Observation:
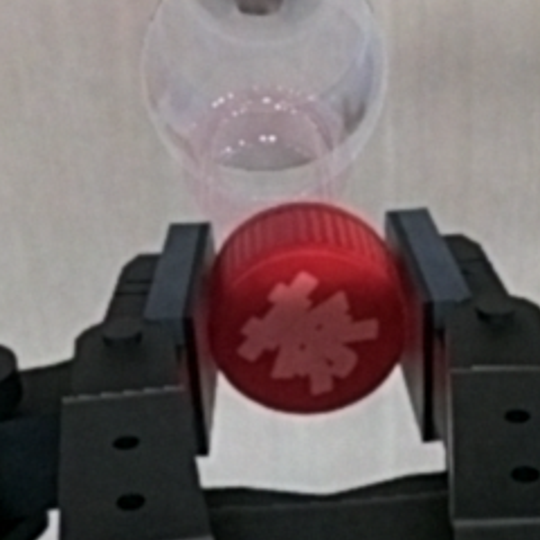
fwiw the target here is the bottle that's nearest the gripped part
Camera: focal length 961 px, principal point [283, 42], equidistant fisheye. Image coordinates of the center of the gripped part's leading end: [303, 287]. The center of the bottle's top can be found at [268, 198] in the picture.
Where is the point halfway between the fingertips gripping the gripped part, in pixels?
[302, 286]

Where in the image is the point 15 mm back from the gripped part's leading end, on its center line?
[307, 333]

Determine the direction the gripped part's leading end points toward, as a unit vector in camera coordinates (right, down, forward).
[-0.02, -0.20, 0.98]

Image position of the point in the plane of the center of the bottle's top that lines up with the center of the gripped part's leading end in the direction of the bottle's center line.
[296, 201]

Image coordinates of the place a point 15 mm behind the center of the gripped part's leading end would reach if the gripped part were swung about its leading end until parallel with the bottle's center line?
[307, 343]

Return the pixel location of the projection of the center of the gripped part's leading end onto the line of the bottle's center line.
[269, 284]

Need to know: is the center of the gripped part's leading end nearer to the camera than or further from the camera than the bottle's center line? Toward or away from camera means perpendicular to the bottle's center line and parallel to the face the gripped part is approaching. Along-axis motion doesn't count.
Further

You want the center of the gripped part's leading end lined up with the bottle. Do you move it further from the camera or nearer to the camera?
Nearer

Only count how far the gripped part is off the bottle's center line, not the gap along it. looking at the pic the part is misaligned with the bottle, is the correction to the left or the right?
to the left

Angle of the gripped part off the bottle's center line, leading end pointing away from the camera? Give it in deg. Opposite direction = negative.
7

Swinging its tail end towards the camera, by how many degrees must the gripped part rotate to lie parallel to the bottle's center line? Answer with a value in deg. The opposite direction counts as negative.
-7
